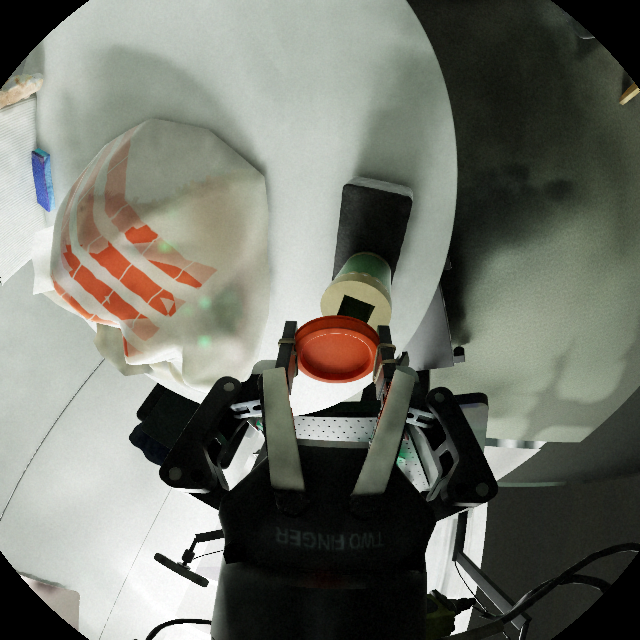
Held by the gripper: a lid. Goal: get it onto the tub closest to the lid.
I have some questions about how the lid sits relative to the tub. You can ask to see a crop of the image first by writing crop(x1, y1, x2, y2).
crop(270, 230, 440, 400)
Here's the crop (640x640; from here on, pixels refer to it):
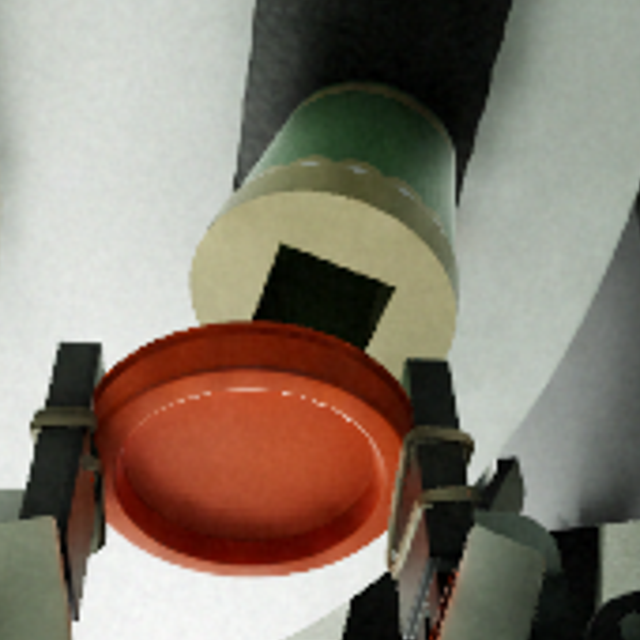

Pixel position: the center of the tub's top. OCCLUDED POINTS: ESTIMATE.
(319, 309)

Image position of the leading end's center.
(249, 448)

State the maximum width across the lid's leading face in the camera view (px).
339 px

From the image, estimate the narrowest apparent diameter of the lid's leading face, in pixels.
229 px

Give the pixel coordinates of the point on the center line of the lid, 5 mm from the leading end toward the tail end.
(248, 473)

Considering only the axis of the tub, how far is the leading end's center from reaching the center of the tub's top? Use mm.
30 mm

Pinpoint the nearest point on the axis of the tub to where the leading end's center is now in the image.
(280, 432)

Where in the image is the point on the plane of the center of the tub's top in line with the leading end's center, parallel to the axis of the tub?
(291, 326)

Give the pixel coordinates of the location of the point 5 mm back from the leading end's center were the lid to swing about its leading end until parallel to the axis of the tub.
(240, 472)

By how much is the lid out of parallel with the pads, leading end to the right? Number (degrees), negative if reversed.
-1

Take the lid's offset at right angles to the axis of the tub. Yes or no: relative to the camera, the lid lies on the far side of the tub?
Yes

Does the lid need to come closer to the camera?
Yes.

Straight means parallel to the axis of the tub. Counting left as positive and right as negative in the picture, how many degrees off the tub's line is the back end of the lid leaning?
-13°

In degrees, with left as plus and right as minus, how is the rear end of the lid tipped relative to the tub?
-13°
